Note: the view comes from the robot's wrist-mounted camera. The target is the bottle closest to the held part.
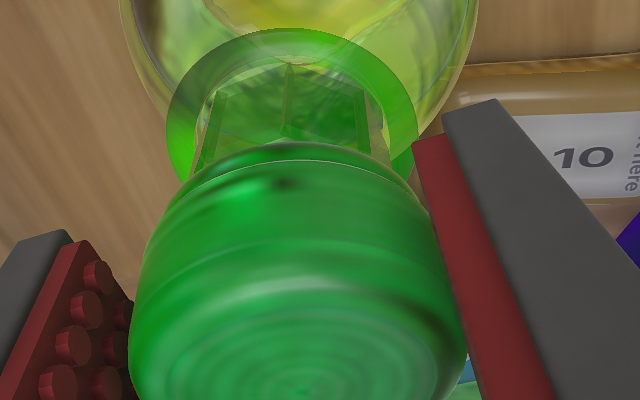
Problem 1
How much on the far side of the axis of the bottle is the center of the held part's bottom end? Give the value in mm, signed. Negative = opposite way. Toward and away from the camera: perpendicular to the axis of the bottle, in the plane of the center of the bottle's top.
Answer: -0.1
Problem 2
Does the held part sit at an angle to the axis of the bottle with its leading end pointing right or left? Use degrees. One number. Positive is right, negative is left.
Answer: -4
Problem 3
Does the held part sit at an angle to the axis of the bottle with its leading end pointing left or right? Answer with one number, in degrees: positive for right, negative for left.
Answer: -4
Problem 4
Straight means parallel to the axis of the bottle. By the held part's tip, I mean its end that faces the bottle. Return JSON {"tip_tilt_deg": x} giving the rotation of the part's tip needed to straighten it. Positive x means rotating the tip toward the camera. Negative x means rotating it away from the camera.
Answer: {"tip_tilt_deg": -2}
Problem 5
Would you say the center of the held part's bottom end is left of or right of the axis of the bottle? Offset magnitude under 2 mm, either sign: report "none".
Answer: none
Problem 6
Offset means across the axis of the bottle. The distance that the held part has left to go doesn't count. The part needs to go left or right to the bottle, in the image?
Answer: Left
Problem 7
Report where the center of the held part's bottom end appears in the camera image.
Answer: (293, 247)
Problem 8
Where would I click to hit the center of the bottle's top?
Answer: (288, 218)
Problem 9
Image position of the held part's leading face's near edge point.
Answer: (299, 138)
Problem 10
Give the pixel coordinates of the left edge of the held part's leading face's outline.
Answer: (157, 249)
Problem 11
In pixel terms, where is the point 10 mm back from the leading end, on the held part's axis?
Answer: (298, 324)
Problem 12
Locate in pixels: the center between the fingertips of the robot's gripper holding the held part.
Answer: (287, 290)
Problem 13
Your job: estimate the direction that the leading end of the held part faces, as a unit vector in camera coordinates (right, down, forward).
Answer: [-0.08, -0.66, 0.75]
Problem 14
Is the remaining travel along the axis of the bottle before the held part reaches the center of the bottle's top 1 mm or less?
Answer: No
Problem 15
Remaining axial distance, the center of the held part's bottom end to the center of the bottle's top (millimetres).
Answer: 4.7 mm
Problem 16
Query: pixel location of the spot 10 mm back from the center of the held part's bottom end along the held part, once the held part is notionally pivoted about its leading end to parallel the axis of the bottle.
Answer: (290, 321)
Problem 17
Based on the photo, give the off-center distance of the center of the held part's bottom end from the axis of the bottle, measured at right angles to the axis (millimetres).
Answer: 0.7
